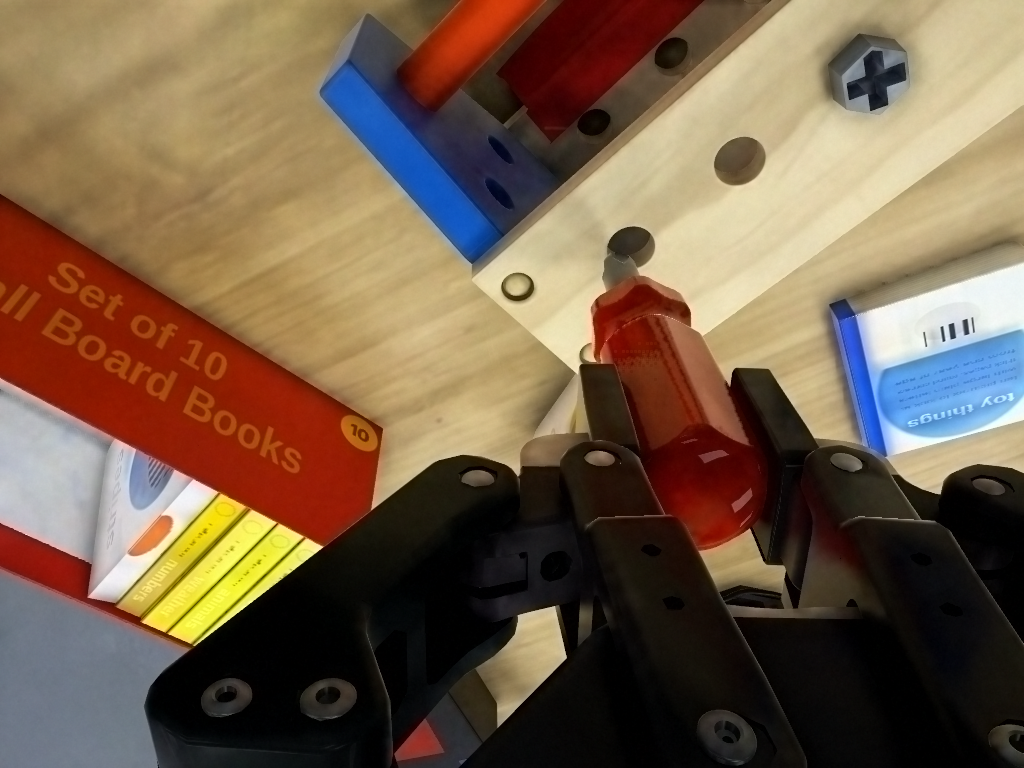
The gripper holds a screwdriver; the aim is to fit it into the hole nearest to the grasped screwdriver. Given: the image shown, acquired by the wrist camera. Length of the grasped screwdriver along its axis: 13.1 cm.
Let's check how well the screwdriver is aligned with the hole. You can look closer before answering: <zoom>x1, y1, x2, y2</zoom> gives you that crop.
<zoom>520, 190, 680, 350</zoom>
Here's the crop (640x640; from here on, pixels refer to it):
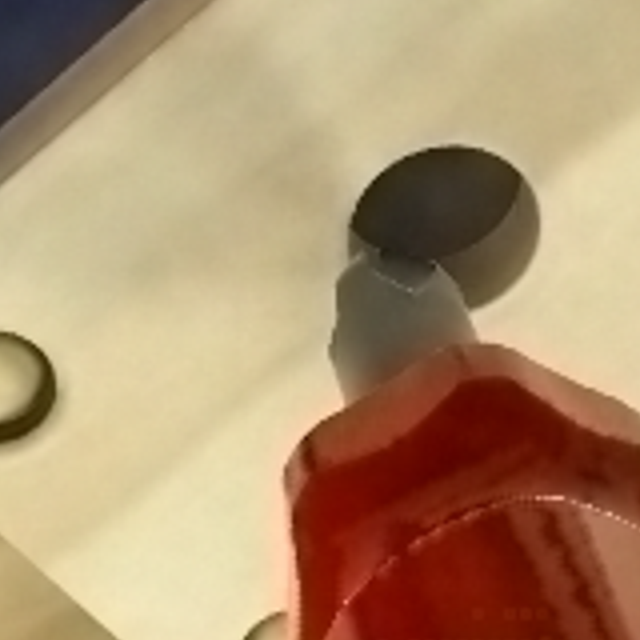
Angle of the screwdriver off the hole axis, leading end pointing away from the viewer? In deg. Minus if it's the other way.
11
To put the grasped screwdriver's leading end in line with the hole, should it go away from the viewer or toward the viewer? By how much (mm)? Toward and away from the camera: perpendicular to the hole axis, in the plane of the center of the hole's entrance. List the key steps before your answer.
Leading end at (376, 272), hole at (444, 233)
Gap along the axis ≈ 6.3 mm
Pushed straight in, it lands at (366, 232)
Its miss has a component of 22.6 px toward the viewer
Scale that way ≈ 11.33 px/mm
Offset = 22.6 / 11.33 = 2.0 mm
Final answer: 2.0 mm away
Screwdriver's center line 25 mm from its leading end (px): (416, 382)
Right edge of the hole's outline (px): (538, 207)
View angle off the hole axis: 30°
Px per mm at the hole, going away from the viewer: 11.3
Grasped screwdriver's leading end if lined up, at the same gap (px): (455, 273)
